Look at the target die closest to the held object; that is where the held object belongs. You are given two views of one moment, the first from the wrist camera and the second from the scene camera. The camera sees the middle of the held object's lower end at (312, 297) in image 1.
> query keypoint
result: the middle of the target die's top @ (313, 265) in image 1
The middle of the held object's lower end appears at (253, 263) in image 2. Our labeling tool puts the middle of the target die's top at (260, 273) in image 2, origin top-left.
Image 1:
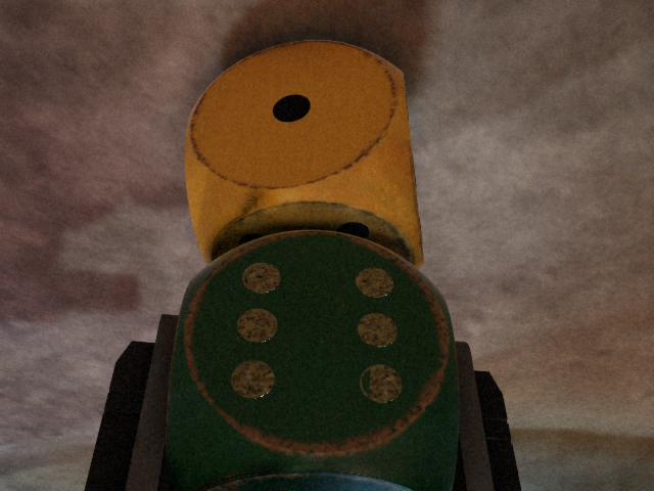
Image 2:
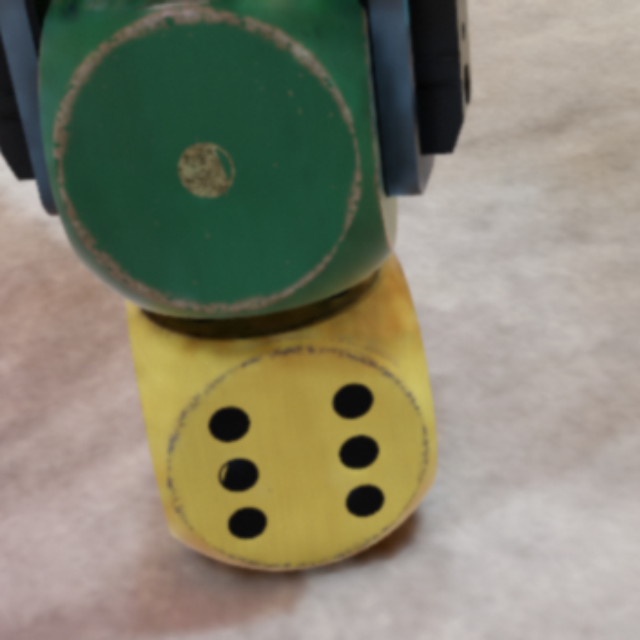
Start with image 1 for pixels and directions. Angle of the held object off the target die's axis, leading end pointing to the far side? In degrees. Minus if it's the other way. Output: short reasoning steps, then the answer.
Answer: Leading end at (312, 297)
30 mm back along its center line: (310, 420)
If it were straight, that would be at (311, 425)
The difference has a component of 5.2 px to the near side
At about 1.82 px/mm, that's 5.2 / 1.82 = 2.9 mm
Its rear end leans asin(2.9 / 30) = 6° that way, so its leading end points to the far side
Answer: 6

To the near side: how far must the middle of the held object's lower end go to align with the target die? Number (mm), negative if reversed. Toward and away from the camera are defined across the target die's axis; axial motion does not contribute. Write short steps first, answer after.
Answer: Image 1: leading end at (312, 297), target die at (313, 265)
Image 2: leading end at (253, 263), target die at (260, 273)
Let g be the gap along the axis, d the offset away from image 1's camera, and s the offset to the right in image 1
s ≈ -0.2 mm
In image 1 it looks 7.2 mm out along the axis: 0.83 g + 0.56 d = 7.2
In image 2 it looks 1.8 mm out along the axis: 0.89 g - 0.45 d - 0.07 s = 1.8
Solving: g = 4.9 mm, d = 5.6 mm
Answer: 5.6

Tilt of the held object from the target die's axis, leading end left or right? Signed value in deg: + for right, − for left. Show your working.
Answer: Leading end at (312, 297)
30 mm back along its center line: (310, 420)
If it were straight, that would be at (311, 425)
The difference has a component of 1.2 px left
At about 5.03 px/mm, that's 1.2 / 5.03 = 0.2 mm
Its rear end leans asin(0.2 / 30) = 0° that way
Answer: 0
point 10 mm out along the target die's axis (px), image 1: (313, 304)
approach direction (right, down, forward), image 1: [-0.01, -0.81, 0.58]
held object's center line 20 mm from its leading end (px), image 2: (236, 150)
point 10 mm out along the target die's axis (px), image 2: (252, 221)
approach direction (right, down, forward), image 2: [0.13, 0.82, 0.56]
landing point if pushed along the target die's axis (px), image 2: (257, 288)
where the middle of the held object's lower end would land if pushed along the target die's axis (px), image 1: (312, 279)
